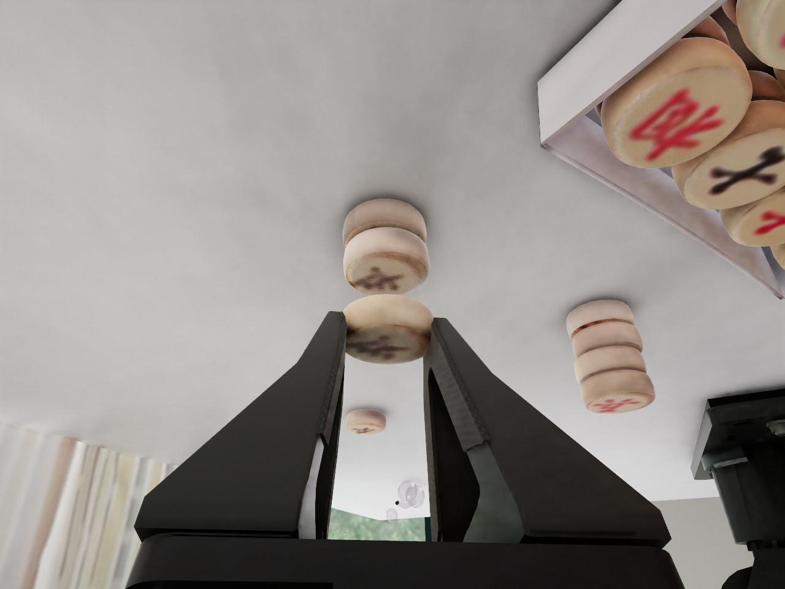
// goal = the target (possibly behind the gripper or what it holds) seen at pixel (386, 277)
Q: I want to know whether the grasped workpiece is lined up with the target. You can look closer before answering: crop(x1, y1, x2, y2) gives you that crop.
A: crop(310, 180, 500, 370)
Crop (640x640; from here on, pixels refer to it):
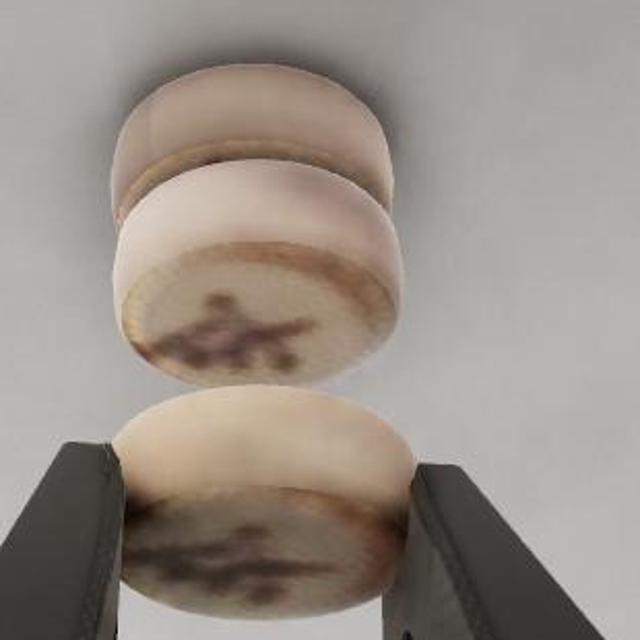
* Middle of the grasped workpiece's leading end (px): (261, 456)

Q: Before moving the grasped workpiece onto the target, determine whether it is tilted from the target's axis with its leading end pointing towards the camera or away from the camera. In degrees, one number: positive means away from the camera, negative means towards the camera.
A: 0.1
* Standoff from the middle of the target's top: 15.5 mm
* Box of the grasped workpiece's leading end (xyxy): [106, 375, 416, 526]

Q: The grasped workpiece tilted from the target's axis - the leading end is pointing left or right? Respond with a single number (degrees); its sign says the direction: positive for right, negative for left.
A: 1.1
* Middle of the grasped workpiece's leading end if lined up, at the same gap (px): (259, 478)
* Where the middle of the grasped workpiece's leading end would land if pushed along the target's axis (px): (260, 304)
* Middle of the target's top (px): (258, 328)

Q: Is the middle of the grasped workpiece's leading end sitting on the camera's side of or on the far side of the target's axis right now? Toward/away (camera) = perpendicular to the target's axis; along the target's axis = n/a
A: Camera's side

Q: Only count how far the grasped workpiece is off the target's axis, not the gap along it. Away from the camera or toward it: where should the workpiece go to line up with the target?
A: Away from it
